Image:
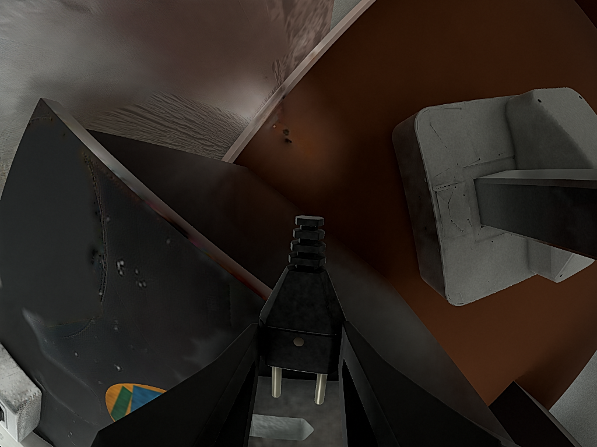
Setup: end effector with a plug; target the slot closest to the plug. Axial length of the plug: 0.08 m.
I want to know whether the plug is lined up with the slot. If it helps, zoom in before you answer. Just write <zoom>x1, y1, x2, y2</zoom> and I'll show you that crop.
<zoom>110, 107, 450, 447</zoom>
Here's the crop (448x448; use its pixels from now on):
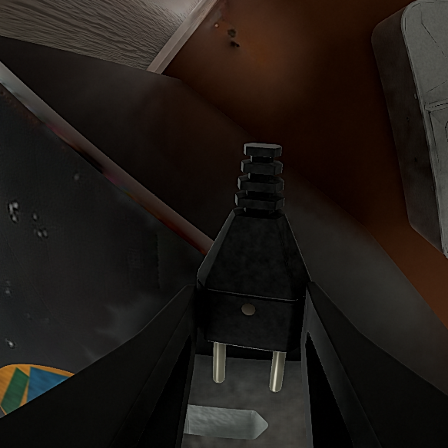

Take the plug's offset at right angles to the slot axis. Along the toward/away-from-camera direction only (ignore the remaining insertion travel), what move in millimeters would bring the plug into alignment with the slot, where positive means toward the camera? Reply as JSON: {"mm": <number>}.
{"mm": 2.0}

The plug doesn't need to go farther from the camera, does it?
No, it doesn't.

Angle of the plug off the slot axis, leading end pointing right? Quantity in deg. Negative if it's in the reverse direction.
1

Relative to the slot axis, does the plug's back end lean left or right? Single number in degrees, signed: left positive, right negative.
1

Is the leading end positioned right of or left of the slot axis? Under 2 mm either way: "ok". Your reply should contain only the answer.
Right

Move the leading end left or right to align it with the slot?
Left
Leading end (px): (246, 386)
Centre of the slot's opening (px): (218, 422)
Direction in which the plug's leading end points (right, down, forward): [-0.06, 0.99, 0.13]
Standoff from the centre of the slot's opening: 17.2 mm
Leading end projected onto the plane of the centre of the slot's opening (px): (243, 419)
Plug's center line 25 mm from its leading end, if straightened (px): (252, 326)
